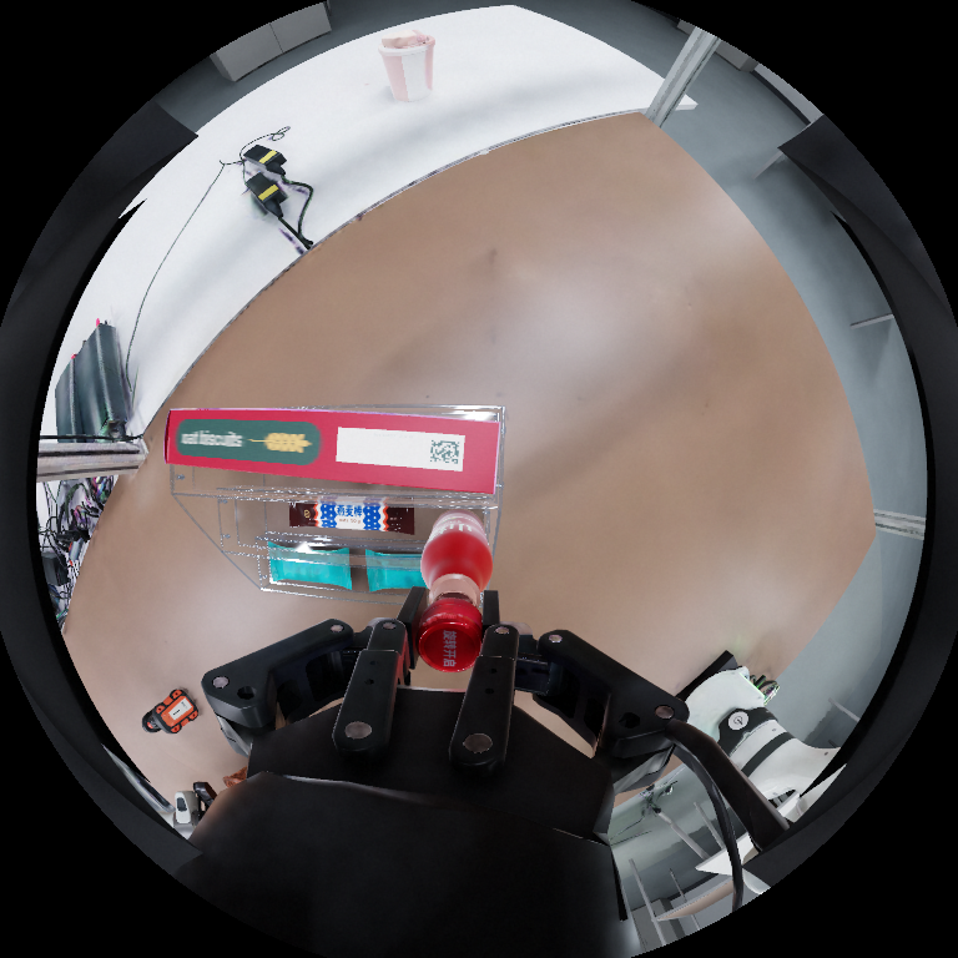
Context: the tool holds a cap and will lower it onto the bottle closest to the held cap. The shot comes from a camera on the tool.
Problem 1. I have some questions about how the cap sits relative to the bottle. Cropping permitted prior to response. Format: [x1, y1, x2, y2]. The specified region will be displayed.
[380, 550, 520, 690]
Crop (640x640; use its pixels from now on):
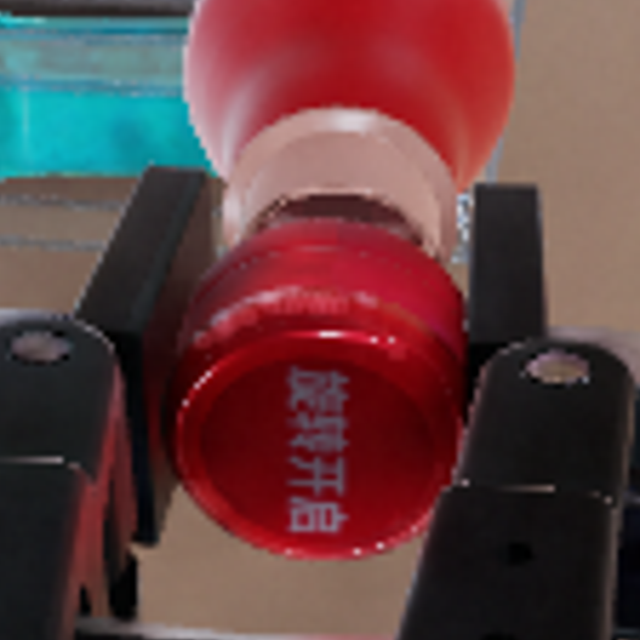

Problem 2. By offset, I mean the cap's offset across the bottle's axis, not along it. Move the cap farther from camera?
Yes

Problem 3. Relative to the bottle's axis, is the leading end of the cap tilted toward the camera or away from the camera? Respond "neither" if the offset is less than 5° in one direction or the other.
neither
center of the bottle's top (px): (336, 281)
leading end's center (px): (330, 342)
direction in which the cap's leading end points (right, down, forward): [-0.01, -0.12, 0.99]
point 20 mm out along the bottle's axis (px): (330, 366)
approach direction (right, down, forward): [-0.04, -0.07, 1.00]
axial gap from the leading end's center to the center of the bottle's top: 23.0 mm
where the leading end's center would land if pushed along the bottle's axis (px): (338, 245)
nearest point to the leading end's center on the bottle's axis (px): (329, 381)
